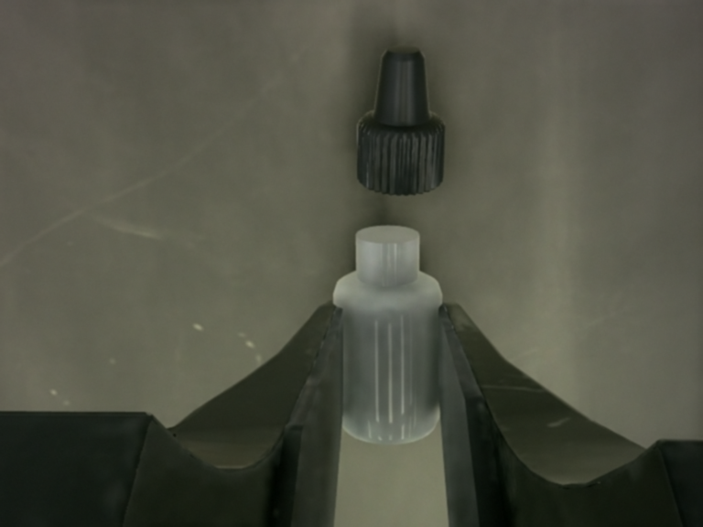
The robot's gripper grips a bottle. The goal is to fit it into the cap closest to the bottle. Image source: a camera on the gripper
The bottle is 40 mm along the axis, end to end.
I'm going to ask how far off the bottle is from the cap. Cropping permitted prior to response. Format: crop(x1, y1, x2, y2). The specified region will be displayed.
crop(190, 130, 580, 520)
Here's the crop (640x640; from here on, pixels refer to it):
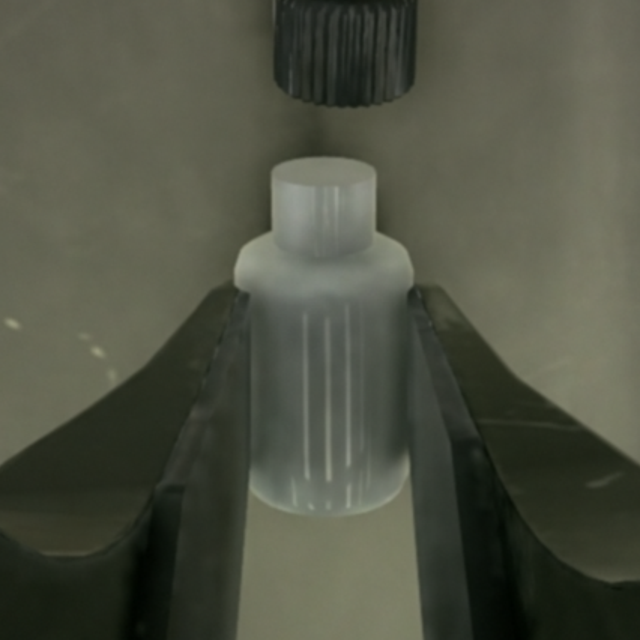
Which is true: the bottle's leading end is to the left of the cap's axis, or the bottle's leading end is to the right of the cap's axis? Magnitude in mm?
2.0 mm left
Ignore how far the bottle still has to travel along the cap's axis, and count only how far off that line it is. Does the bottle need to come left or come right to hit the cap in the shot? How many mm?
Right, 2.0 mm
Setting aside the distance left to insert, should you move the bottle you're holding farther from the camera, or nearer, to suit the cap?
Farther
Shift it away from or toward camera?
Away
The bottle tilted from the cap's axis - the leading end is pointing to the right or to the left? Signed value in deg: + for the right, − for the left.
-1
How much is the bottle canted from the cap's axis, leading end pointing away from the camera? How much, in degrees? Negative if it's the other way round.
12
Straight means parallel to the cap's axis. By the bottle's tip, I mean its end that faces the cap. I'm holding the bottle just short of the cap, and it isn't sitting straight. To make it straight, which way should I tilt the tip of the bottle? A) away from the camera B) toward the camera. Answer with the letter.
B
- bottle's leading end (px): [323, 171]
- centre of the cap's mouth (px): [343, 80]
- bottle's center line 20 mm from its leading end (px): [323, 332]
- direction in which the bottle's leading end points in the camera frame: [-0.01, -0.95, -0.32]
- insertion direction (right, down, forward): [0.00, -0.86, -0.51]
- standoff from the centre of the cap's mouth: 10.0 mm
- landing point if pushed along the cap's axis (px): [325, 91]
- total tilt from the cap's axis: 12 deg
